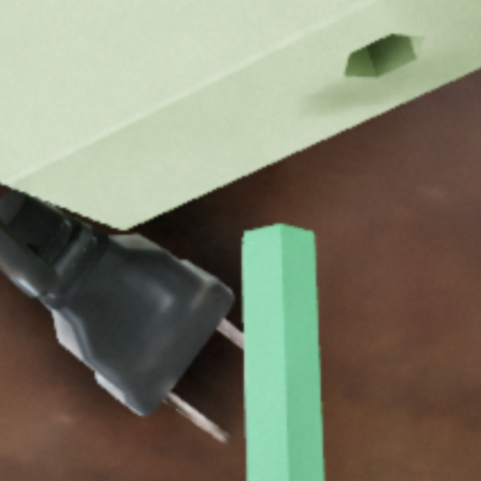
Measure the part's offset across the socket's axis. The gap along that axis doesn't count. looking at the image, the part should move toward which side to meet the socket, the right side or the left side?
the right side
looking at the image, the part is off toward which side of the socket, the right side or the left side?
the left side
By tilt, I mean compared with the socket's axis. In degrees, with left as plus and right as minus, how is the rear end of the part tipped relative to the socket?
+13°
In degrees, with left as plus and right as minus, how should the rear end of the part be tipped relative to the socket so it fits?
-13°
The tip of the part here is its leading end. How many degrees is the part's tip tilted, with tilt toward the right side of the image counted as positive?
13°
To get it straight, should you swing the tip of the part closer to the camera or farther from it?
closer
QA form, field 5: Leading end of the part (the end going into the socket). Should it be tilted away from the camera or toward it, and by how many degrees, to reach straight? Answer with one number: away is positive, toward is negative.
-8°
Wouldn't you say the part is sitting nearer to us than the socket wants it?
No
